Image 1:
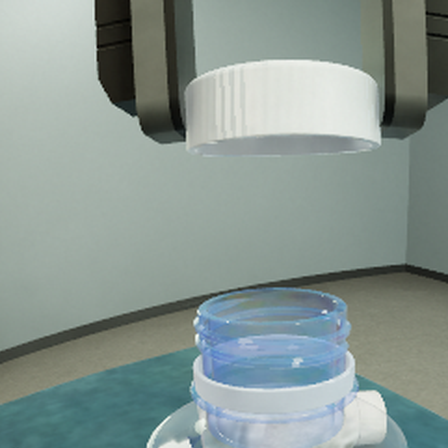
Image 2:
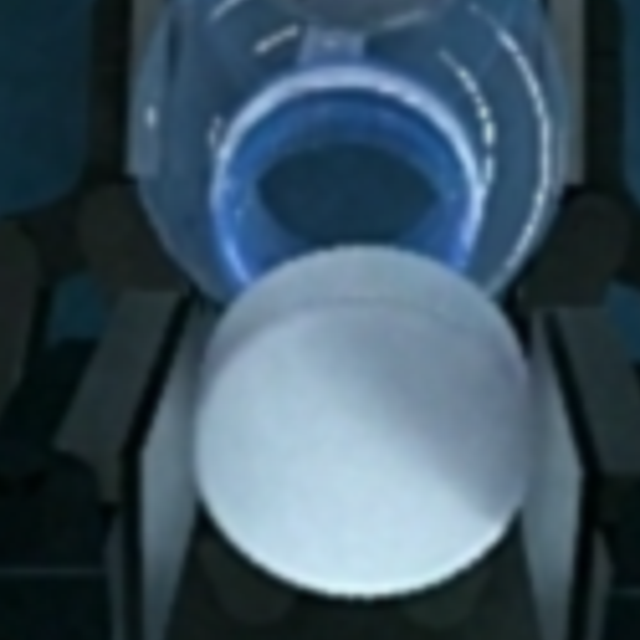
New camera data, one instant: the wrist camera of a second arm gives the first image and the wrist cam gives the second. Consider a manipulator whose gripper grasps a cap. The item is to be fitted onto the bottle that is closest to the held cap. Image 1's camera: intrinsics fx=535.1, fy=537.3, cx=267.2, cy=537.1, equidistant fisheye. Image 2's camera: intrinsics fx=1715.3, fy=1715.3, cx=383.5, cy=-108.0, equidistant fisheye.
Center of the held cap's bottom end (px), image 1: (283, 146)
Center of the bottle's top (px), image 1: (271, 303)
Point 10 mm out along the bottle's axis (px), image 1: (270, 251)
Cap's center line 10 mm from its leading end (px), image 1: (281, 92)
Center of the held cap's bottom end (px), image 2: (364, 398)
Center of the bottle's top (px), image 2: (343, 244)
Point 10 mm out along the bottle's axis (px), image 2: (340, 283)
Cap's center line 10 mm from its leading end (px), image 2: (361, 445)
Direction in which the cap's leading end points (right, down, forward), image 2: [0.01, -0.14, 0.99]
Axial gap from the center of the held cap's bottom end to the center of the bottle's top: 29 mm
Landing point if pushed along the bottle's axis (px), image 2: (368, 270)
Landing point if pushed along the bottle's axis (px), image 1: (287, 307)

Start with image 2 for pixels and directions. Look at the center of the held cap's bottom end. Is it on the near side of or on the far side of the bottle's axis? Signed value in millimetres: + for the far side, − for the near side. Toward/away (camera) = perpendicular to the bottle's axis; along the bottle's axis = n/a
+3

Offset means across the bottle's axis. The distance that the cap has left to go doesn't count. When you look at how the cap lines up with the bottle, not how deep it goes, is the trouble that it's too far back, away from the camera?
Yes

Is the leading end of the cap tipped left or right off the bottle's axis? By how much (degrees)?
Right, 1 deg

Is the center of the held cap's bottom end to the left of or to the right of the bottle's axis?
Right

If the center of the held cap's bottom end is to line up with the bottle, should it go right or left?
Left

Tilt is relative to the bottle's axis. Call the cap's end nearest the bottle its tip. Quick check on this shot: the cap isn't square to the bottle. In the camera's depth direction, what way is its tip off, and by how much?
Away from the camera, 4°

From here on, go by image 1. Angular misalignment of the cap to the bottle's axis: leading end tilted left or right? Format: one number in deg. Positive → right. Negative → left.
+1
